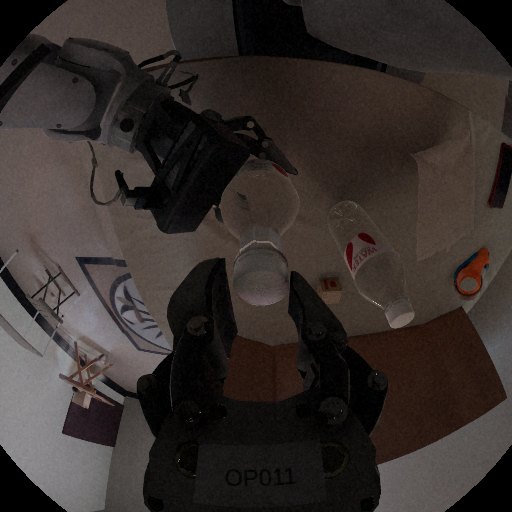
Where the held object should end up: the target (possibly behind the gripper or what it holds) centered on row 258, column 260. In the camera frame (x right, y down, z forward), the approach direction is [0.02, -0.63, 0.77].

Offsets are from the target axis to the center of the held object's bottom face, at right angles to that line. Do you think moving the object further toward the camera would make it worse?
No

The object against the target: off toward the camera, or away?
away

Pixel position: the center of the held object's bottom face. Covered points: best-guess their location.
(260, 266)

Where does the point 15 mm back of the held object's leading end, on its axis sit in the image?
(260, 284)

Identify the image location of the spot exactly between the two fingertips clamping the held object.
(260, 274)

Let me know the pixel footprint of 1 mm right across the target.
1.6

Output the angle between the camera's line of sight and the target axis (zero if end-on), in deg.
40°

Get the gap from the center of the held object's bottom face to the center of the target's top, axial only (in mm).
2 mm

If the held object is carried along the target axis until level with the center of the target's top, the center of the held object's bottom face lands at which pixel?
(260, 264)

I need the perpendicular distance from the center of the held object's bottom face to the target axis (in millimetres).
5 mm
